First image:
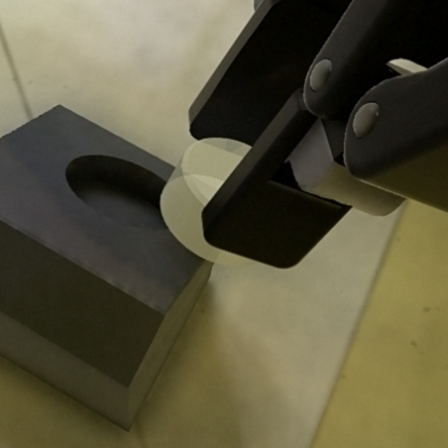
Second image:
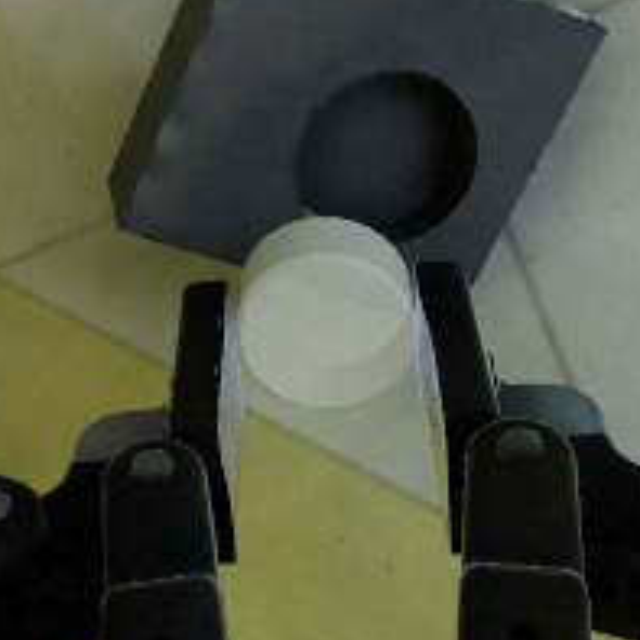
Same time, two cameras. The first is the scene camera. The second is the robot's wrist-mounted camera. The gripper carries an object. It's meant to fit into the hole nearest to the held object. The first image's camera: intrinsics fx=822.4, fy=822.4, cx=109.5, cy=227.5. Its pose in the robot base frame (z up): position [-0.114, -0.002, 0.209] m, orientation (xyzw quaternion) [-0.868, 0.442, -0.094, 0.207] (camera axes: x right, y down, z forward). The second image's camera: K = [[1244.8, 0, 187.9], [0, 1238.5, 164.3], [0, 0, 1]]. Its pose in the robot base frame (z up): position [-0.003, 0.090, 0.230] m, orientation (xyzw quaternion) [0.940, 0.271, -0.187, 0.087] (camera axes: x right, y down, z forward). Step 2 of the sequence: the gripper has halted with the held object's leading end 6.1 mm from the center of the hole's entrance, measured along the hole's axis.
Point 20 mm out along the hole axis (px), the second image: (426, 213)
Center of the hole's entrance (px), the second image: (385, 161)
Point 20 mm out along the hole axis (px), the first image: (156, 117)
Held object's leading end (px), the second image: (324, 294)

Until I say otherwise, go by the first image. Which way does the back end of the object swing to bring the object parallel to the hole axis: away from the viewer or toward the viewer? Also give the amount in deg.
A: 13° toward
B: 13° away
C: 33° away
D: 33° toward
B
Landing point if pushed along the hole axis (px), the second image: (315, 276)
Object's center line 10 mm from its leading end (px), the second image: (325, 326)

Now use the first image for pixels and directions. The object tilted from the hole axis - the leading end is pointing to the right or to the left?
Left

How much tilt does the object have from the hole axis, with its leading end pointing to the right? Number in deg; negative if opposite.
-4
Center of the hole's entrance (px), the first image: (125, 190)
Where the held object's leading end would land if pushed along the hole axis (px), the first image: (205, 239)
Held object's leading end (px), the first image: (215, 218)
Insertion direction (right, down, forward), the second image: [-0.14, -0.37, 0.92]

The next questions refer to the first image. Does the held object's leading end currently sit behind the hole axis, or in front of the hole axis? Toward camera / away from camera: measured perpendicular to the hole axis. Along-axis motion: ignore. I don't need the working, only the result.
In front

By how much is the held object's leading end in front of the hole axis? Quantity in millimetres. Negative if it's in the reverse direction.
5.7
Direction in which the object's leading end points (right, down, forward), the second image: [0.09, -0.39, 0.92]
